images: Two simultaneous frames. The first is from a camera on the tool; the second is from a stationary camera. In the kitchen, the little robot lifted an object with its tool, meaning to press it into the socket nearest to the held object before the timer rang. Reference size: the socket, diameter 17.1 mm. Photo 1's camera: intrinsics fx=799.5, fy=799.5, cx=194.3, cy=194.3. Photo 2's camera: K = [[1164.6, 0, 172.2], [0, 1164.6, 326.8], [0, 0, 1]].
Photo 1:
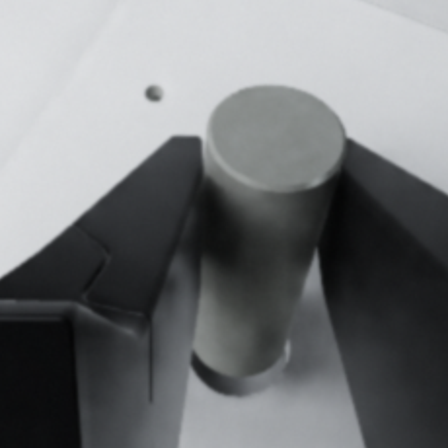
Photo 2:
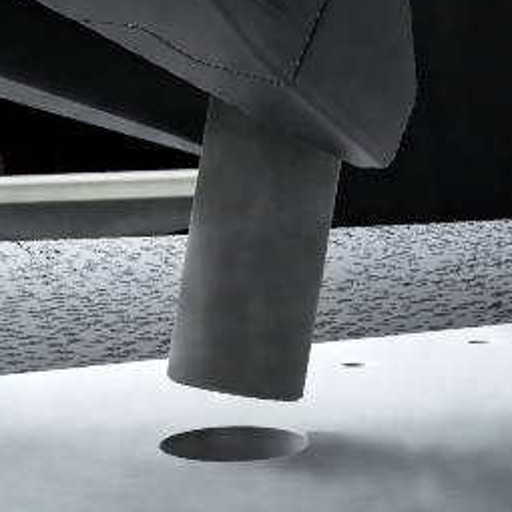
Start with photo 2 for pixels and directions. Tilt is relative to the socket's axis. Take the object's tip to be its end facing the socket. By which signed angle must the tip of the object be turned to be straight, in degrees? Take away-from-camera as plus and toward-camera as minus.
+6°
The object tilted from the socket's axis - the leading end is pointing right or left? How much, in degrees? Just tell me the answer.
left, 11°
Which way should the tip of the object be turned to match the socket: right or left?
Right
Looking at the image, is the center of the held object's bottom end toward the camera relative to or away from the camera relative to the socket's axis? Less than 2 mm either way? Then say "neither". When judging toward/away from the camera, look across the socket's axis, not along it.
neither
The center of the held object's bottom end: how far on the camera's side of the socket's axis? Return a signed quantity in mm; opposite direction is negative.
-1
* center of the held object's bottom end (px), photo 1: (237, 332)
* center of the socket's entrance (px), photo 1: (238, 345)
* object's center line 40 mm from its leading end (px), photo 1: (267, 183)
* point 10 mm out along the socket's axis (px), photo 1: (239, 328)
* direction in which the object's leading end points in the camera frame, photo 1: [-0.05, 0.60, 0.80]
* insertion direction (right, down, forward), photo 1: [0.04, 0.42, 0.90]
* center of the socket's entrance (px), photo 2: (233, 442)
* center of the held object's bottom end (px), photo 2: (233, 389)
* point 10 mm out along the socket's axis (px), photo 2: (231, 357)
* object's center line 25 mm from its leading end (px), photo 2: (267, 176)
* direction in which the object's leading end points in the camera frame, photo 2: [-0.15, 0.99, 0.04]
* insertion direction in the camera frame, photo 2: [0.04, 0.99, 0.14]
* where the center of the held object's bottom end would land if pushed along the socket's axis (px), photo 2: (235, 441)
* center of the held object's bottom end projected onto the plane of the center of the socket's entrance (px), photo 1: (237, 341)
